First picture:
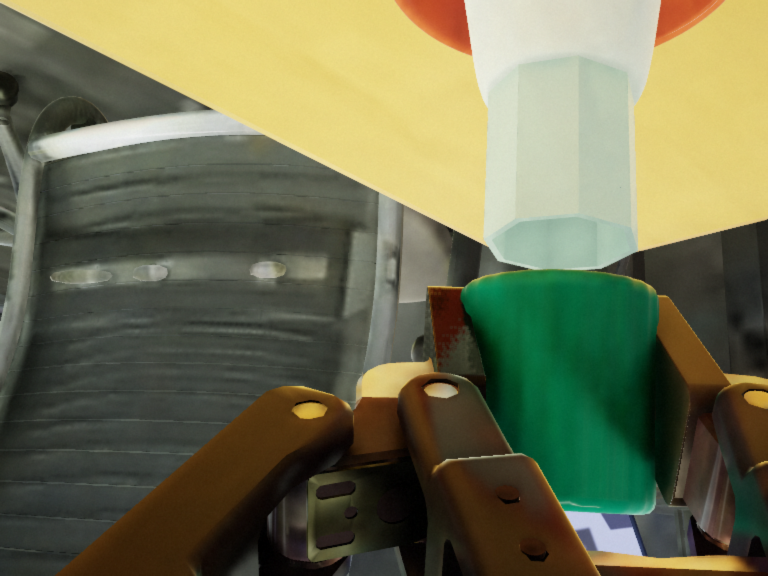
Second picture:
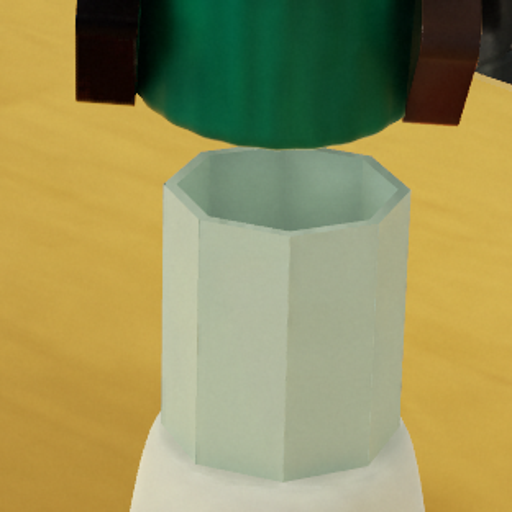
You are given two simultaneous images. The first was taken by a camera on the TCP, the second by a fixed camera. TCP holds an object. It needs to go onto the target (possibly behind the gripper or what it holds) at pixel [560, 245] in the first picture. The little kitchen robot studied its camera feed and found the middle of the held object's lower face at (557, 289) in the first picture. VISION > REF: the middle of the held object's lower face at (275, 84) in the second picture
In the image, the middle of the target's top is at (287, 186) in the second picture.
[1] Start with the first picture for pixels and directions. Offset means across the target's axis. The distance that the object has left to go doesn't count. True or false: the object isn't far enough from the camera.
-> True
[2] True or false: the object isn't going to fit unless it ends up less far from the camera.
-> False
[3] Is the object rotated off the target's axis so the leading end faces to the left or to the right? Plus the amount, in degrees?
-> right, 1°
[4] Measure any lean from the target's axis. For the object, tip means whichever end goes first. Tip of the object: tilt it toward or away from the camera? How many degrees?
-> Away, 7°
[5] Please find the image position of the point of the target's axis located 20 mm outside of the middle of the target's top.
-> (561, 347)
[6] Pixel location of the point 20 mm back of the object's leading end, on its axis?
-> (555, 401)
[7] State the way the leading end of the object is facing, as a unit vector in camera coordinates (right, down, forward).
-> [0.06, -0.98, 0.21]
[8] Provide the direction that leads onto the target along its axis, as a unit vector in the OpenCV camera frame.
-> [0.06, -0.94, 0.34]
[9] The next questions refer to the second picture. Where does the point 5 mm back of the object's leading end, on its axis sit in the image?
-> (277, 47)
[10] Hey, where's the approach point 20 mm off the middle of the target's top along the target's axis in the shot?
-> (293, 27)
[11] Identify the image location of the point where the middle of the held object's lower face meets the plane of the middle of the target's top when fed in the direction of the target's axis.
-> (272, 168)
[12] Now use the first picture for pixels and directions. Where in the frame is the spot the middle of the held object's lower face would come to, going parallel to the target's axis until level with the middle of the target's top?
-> (557, 233)
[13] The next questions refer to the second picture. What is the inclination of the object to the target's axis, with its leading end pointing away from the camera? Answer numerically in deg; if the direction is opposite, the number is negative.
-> 8
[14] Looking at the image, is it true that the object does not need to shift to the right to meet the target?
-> No
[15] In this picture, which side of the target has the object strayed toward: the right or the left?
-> It has strayed toward the left.
